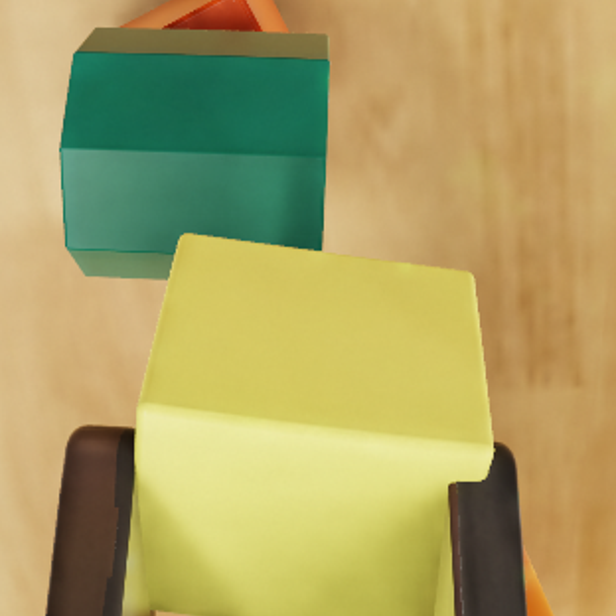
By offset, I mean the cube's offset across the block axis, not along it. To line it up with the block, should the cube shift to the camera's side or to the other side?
the camera's side
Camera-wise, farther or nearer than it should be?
Farther
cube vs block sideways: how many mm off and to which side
18.2 mm, right
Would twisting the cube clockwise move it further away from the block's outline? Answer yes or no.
Yes
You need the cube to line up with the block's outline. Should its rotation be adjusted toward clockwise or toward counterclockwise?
It should be adjusted toward counterclockwise.
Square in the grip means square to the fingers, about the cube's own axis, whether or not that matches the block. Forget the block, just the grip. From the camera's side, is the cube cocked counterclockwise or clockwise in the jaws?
clockwise
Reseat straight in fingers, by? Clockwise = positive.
-7°
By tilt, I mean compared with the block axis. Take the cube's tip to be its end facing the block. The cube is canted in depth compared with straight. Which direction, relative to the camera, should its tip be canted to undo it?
Away from the camera
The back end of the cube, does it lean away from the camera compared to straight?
Yes
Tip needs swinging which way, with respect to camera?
Away from the camera.
